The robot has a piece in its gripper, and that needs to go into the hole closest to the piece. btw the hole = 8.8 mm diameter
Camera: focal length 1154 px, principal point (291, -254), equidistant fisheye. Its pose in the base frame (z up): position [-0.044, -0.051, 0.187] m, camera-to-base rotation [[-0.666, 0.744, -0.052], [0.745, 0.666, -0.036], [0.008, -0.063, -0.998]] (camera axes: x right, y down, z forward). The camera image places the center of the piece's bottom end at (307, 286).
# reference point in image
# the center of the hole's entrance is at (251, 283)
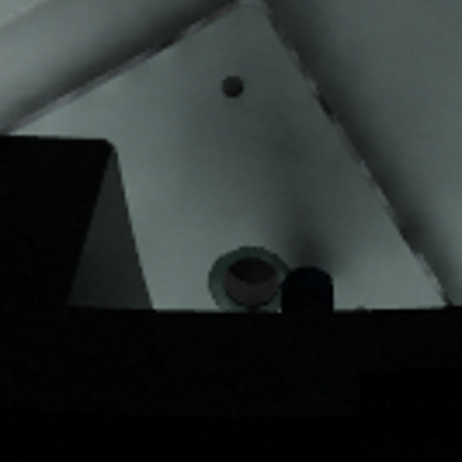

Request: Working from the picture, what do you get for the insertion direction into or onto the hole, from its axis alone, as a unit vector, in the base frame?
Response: [0.00, 0.00, -1.00]
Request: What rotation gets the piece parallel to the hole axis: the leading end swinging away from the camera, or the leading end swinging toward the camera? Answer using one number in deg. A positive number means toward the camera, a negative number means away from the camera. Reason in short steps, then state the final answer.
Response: Leading end at (307, 286)
10 mm back along its center line: (307, 321)
If it were straight, that would be at (308, 312)
The difference has a component of 8.7 px away from the camera
At about 6.01 px/mm, that's 8.7 / 6.01 = 1.4 mm
Its rear end leans asin(1.4 / 10) = 8° that way, so its leading end points toward the camera
Final answer: -8
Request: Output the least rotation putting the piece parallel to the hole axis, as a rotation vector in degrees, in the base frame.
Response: [5, -7, 0]
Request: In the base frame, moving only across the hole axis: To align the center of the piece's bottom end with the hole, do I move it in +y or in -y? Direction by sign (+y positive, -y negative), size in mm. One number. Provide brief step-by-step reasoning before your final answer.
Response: Move right ≈ -8.6 mm, along [-0.66, 0.75, 0.00]
Move away from the camera ≈ 0.8 mm, along [0.75, 0.66, 0.00]
y: -8.6 × 0.75 + 0.8 × 0.66 = -5.9 mm
Final answer: -5.9
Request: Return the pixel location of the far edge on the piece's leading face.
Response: (306, 308)
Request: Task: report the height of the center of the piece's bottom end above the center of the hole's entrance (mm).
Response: 3.1 mm
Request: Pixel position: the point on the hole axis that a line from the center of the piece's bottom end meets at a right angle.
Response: (251, 290)
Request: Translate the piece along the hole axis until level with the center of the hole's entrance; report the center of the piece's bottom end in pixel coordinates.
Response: (306, 278)
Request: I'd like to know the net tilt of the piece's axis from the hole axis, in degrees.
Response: 8 deg
